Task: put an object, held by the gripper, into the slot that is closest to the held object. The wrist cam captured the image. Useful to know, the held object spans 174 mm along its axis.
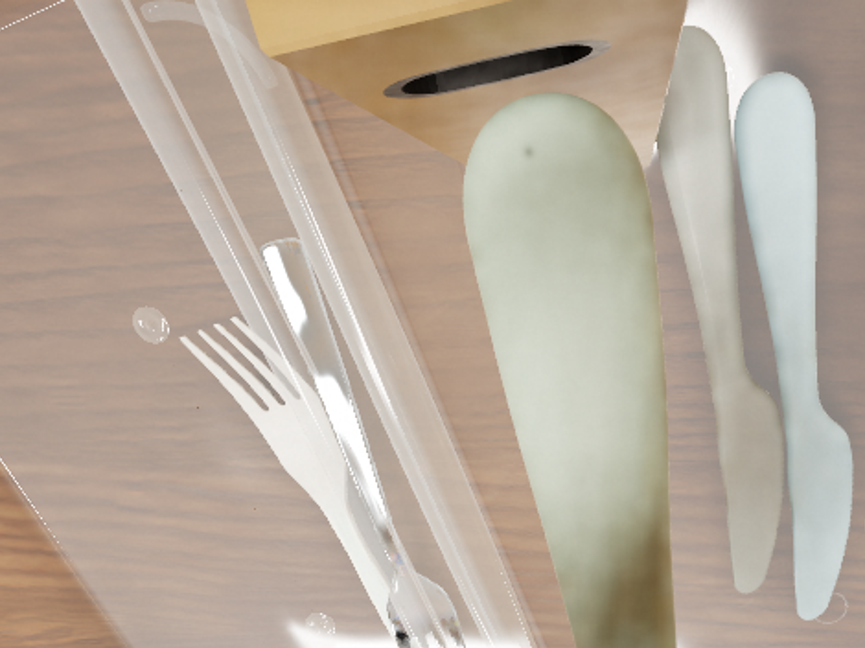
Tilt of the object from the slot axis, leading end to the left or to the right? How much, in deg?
Right, 2°
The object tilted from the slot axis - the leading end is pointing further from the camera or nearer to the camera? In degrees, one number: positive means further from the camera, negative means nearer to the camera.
11
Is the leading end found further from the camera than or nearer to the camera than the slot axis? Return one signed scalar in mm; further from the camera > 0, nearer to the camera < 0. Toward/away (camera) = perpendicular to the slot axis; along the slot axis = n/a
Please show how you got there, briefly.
Leading end at (536,97), slot at (496,70)
Gap along the axis ≈ 4.1 mm
Pushed straight in, it lands at (528,56)
Its miss has a component of 8.1 px nearer to the camera
Scale that way ≈ 2.54 px/mm
Offset = 8.1 / 2.54 = 3.2 mm
So: -3.2
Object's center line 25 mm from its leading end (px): (573,318)
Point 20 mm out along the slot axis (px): (534,251)
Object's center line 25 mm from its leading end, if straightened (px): (579,319)
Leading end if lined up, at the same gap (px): (504,110)
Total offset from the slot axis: 5.2 mm
